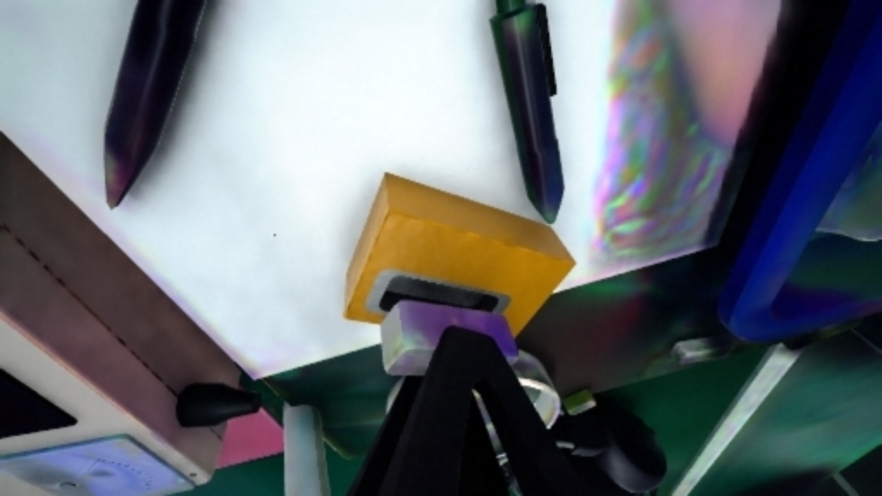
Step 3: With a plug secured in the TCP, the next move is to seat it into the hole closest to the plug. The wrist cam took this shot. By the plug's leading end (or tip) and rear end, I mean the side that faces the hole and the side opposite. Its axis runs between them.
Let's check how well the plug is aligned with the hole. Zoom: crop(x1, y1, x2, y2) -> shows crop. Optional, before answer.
crop(310, 170, 530, 390)
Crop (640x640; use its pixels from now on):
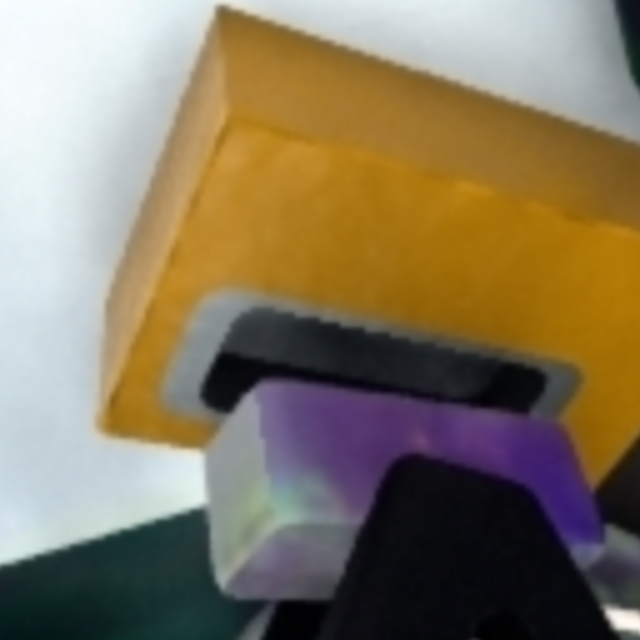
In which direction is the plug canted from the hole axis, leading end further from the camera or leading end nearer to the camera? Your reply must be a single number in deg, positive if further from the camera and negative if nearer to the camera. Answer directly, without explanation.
-9.4
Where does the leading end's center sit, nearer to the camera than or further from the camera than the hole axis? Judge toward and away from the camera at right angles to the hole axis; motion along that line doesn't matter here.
Nearer
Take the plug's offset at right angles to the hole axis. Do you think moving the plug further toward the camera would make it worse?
Yes
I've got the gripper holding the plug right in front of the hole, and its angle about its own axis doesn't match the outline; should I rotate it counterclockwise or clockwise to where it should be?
Rotate it 3.8° counterclockwise.
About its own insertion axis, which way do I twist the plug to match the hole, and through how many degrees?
Counterclockwise, through 3.8 degrees.
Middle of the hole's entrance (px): (379, 389)
